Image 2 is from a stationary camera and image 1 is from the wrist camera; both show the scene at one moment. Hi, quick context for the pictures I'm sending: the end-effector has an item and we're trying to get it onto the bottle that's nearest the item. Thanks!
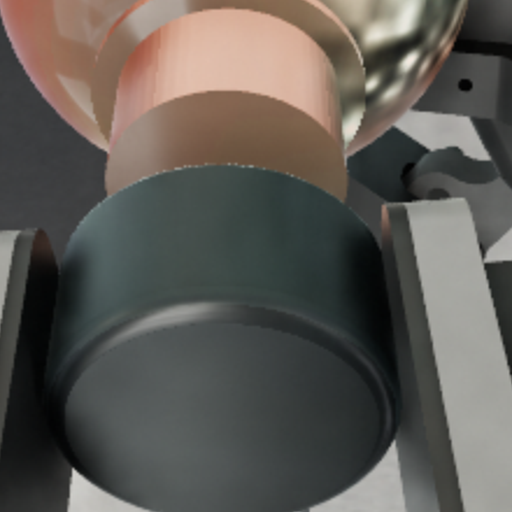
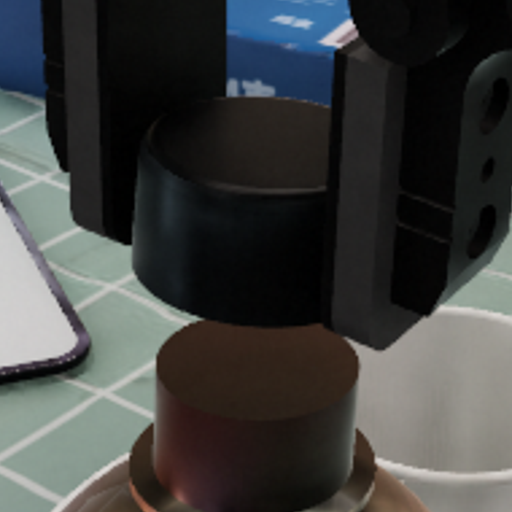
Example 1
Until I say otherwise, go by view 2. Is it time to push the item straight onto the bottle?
No. Tilt the item's tail end 2° to the left, pivoting on its leading end. Then guide it straight on.
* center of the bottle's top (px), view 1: (226, 187)
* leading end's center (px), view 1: (222, 288)
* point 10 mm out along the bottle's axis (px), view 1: (224, 256)
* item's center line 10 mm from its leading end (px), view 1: (221, 370)
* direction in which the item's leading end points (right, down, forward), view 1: [0.03, -0.66, 0.75]
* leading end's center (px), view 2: (260, 265)
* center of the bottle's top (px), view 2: (258, 362)
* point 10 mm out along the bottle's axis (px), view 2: (262, 291)
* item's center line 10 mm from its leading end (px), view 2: (266, 190)
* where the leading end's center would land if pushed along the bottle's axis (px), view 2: (255, 363)
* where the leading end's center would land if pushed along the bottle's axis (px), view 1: (224, 189)
